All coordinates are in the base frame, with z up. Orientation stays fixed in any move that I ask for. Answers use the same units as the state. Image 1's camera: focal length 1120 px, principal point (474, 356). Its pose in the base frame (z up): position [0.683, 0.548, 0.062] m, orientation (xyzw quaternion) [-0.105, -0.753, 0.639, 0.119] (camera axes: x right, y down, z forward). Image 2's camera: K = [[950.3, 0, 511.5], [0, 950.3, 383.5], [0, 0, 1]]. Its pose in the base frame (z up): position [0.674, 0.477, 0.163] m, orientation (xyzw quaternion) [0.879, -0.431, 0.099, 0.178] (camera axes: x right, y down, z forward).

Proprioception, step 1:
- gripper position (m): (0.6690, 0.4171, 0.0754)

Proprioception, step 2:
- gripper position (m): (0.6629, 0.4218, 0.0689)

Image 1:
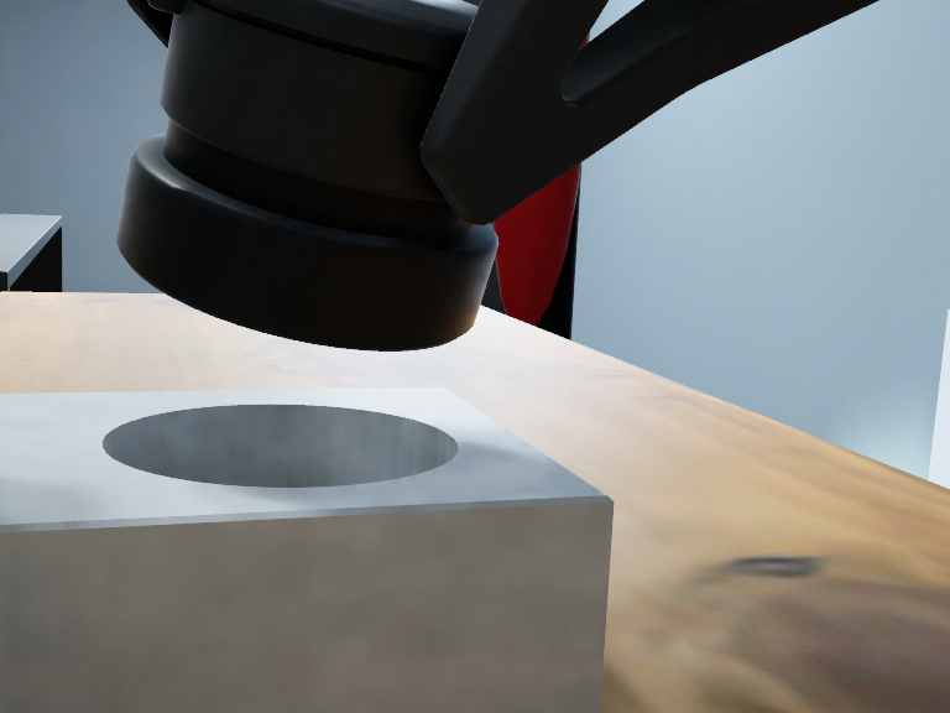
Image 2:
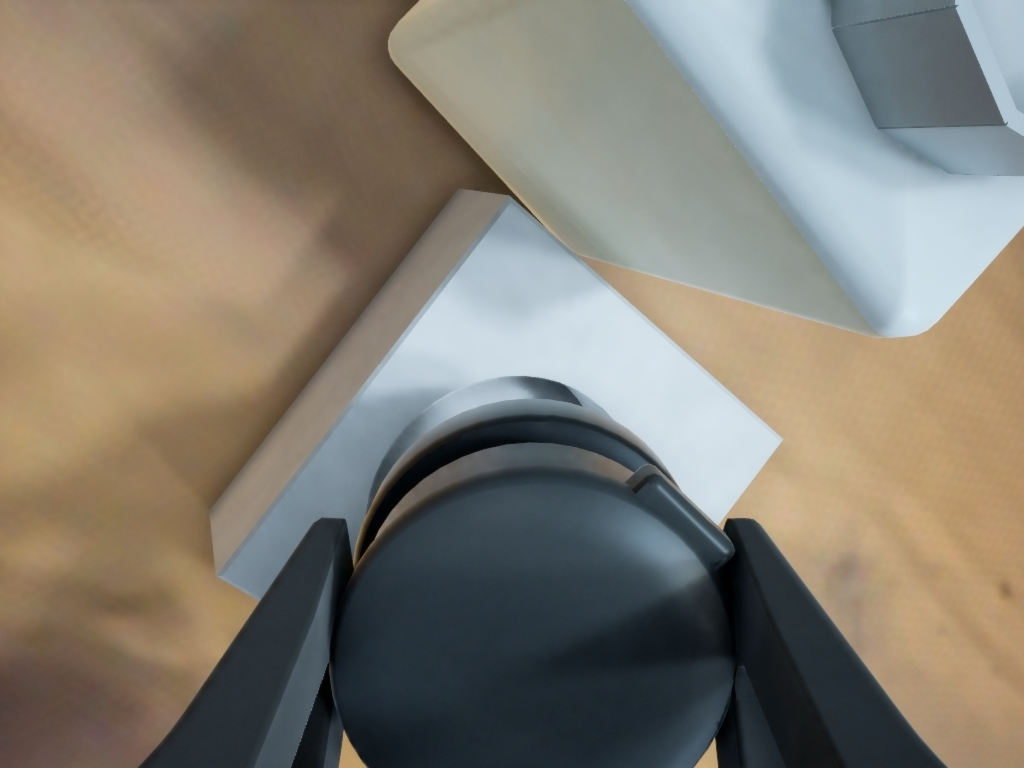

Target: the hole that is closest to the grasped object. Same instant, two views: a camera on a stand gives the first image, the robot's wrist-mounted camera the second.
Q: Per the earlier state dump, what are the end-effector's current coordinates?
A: (0.6629, 0.4218, 0.0689)
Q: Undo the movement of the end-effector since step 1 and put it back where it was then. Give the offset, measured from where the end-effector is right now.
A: (0.0061, -0.0047, 0.0065)
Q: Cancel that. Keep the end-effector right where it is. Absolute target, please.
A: (0.6629, 0.4218, 0.0689)
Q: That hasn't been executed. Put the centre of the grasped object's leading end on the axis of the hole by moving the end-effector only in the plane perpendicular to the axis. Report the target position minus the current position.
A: (0.0008, -0.0054, 0.0000)
